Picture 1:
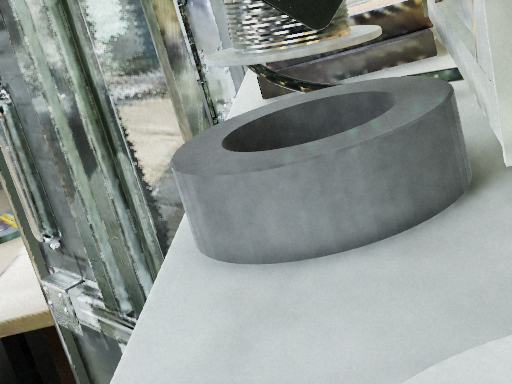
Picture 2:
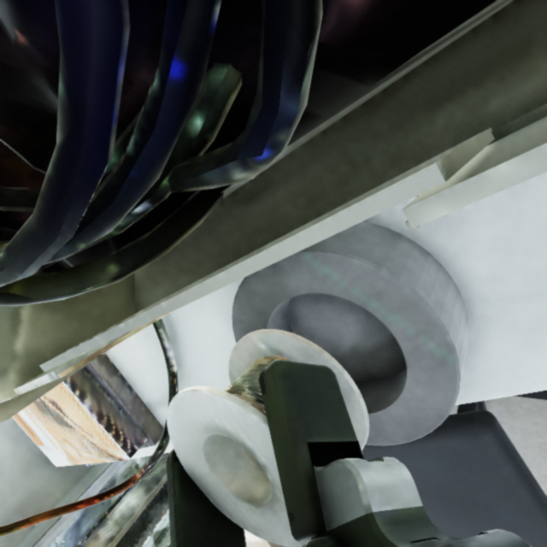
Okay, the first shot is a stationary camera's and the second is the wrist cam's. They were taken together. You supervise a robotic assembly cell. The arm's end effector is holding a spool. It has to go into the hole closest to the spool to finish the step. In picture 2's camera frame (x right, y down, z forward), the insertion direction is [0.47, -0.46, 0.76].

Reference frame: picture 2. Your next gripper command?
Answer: Swing the spool's rear end 6° to the right, pivoting on its leading end. Shift the spool 0.35 cm to the right and 0.45 cm nearer to the camera. Then guide it straight in.
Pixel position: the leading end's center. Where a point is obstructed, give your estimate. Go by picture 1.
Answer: [293, 48]
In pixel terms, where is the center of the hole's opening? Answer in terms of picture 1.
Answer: [308, 119]
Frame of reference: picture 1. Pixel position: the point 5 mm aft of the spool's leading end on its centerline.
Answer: [290, 31]
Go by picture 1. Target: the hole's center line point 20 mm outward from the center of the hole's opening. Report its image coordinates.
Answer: [290, 52]
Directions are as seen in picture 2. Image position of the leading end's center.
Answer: [294, 397]
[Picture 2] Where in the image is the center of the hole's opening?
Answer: [331, 357]
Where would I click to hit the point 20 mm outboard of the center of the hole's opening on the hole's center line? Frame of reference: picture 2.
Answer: [308, 396]
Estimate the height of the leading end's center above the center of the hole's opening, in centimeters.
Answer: 2.01
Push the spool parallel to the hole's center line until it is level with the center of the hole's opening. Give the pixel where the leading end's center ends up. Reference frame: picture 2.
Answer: [318, 359]
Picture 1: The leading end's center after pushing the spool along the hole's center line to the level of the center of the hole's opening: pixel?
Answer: [310, 115]
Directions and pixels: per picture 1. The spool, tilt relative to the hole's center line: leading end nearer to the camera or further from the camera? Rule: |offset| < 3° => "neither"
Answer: neither
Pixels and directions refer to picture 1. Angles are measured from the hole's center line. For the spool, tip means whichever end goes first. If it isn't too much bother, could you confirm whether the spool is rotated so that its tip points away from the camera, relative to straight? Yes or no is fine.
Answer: No
